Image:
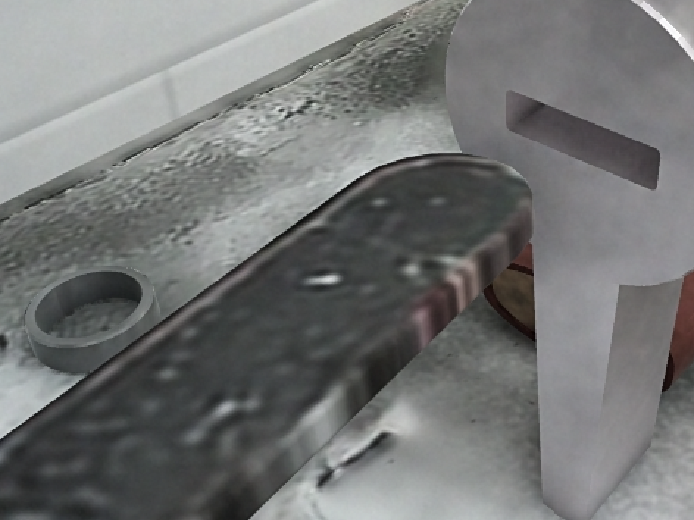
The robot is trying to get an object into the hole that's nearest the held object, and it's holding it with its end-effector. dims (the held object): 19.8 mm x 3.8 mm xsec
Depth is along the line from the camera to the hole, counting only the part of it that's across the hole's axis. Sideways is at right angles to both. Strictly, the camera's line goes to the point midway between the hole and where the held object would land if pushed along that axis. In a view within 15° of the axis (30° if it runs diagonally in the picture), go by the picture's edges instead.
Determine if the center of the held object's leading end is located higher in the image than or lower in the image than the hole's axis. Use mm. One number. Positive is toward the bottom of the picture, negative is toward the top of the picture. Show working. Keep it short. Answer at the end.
Leading end at (489, 170), hole at (579, 139)
Gap along the axis ≈ 16.0 mm
Pushed straight in, it lands at (574, 107)
Its miss has a component of 28.5 px toward the top of the picture
Scale that way ≈ 8.55 px/mm
Offset = 28.5 / 8.55 = 3.3 mm
So: -3.3
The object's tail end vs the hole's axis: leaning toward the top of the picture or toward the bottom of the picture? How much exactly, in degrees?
down, 2°
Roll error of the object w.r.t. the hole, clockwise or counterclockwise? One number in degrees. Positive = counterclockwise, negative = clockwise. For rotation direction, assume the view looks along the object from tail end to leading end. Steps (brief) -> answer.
Across its leading end, its midline runs from (450, 159) to (530, 181)
Matched to the hole, that would run from (450, 155) to (530, 185)
So it's rolled about 6° counterclockwise
So: +6
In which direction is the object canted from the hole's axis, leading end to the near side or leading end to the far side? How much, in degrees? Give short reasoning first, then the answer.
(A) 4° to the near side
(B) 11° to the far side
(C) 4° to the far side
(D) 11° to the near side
If it were straight, the object would be seen about 50° from end-on
It's seen about 46° from end-on
Its tail end leans 50 - 46 = 4° to the near side, so its leading end points to the far side
So: C
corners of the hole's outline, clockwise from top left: (505, 88), (661, 150), (656, 192), (505, 129)
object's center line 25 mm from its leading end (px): (337, 297)
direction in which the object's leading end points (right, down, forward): [0.47, -0.51, 0.72]
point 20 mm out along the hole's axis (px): (474, 221)
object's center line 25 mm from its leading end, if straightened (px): (321, 296)
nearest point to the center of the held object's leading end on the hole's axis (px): (497, 203)
